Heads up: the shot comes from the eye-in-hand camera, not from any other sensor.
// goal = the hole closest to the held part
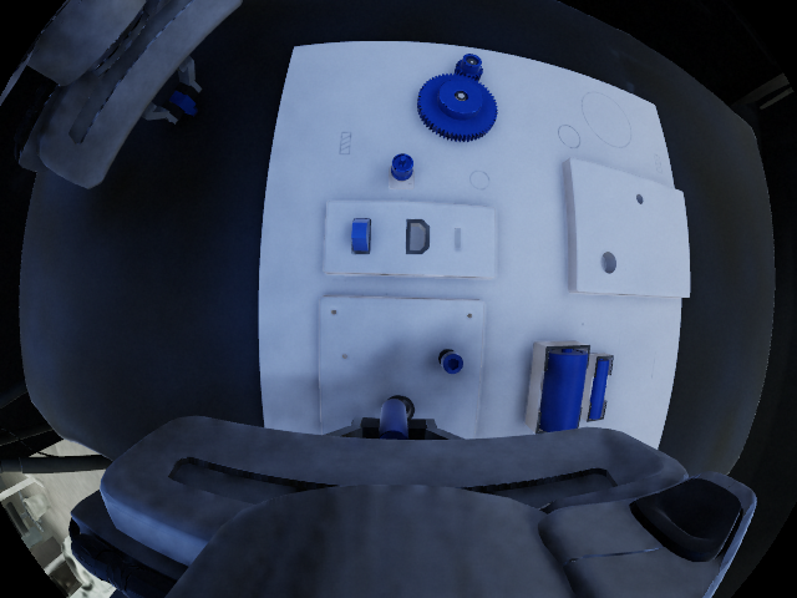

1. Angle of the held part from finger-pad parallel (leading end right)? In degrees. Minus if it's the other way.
0
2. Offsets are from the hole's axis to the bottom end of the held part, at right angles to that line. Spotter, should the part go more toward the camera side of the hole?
No
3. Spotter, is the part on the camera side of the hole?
Yes
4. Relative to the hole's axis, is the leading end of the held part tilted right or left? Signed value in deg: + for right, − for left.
0
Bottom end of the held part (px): (393,409)
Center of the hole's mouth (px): (398,410)
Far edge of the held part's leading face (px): (394,420)
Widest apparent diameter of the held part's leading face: 25 px
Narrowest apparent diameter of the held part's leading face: 22 px
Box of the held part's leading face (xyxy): [381, 398, 405, 420]
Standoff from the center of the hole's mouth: 8.2 mm
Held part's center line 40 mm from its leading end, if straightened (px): (394,436)
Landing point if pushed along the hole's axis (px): (393,405)
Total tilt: 1°
